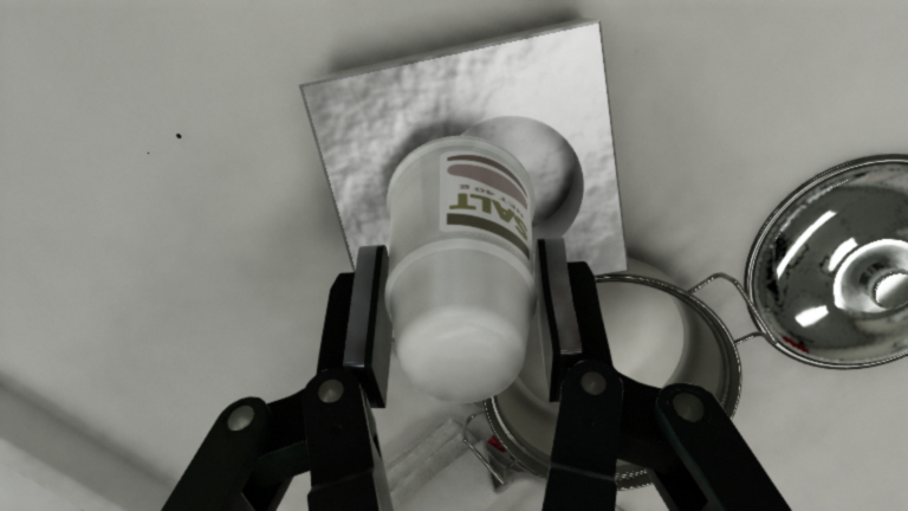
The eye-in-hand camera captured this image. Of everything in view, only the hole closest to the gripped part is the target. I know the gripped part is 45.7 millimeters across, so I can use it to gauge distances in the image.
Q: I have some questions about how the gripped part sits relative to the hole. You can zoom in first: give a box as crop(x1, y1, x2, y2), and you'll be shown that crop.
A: crop(270, 0, 670, 400)
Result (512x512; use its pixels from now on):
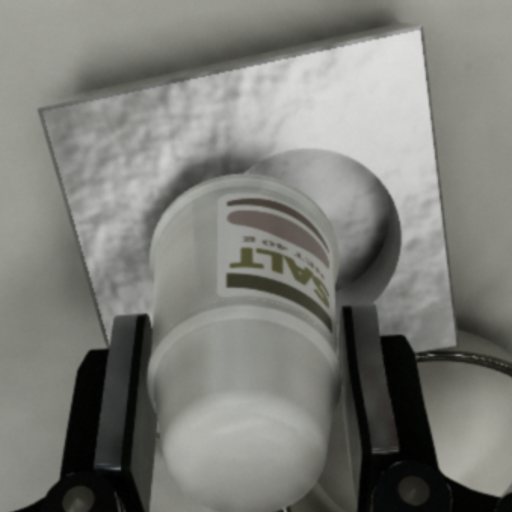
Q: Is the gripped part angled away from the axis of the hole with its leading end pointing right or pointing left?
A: left
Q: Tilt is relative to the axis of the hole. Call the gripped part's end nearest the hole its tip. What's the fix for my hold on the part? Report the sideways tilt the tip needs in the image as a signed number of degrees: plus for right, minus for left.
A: 3°
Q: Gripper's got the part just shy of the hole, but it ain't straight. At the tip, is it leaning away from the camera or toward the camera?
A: Toward
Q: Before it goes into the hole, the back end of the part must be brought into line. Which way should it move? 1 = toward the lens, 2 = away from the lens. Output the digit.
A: 1
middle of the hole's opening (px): (306, 243)
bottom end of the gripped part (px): (244, 260)
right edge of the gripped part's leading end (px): (338, 263)
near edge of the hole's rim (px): (314, 148)
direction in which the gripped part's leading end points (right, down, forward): [0.02, -0.57, 0.82]
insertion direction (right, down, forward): [0.07, -0.37, 0.93]
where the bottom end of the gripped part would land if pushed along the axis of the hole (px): (248, 238)
